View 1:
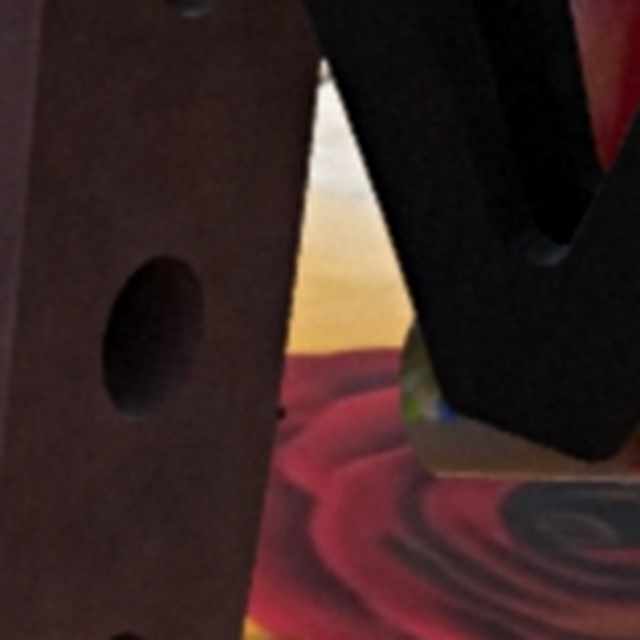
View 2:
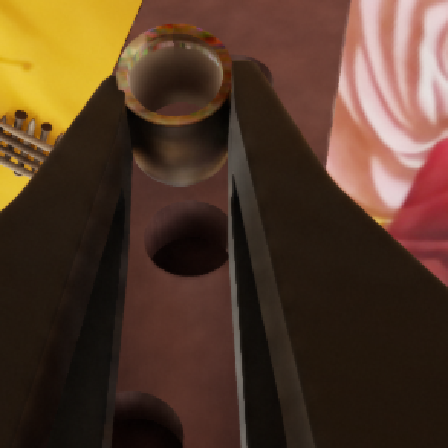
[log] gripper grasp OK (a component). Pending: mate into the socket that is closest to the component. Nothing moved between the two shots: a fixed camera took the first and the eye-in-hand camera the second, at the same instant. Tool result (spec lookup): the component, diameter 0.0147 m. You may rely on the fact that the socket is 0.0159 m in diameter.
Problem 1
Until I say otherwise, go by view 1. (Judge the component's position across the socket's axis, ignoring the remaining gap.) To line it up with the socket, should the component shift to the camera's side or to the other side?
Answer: the other side

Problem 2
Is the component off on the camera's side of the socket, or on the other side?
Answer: the camera's side

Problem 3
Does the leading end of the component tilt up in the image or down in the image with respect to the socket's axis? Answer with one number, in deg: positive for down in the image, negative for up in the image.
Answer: 14

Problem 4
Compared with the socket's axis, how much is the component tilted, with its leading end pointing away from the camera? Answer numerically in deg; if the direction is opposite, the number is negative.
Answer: 7

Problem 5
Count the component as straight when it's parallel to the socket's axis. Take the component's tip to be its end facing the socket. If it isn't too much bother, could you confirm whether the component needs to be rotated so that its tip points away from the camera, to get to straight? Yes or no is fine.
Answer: No
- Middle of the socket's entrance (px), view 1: [155, 338]
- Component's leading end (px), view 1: [443, 386]
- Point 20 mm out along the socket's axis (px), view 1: [336, 388]
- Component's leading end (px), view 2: [181, 139]
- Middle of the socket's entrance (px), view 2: [189, 237]
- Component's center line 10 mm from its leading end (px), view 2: [178, 108]
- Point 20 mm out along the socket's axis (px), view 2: [186, 167]
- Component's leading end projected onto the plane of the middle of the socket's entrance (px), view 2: [187, 250]
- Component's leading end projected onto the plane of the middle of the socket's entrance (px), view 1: [157, 310]

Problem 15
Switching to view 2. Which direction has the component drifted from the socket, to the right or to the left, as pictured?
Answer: It has drifted to the left.

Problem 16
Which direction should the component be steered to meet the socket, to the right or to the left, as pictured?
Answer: It should be steered to the right.
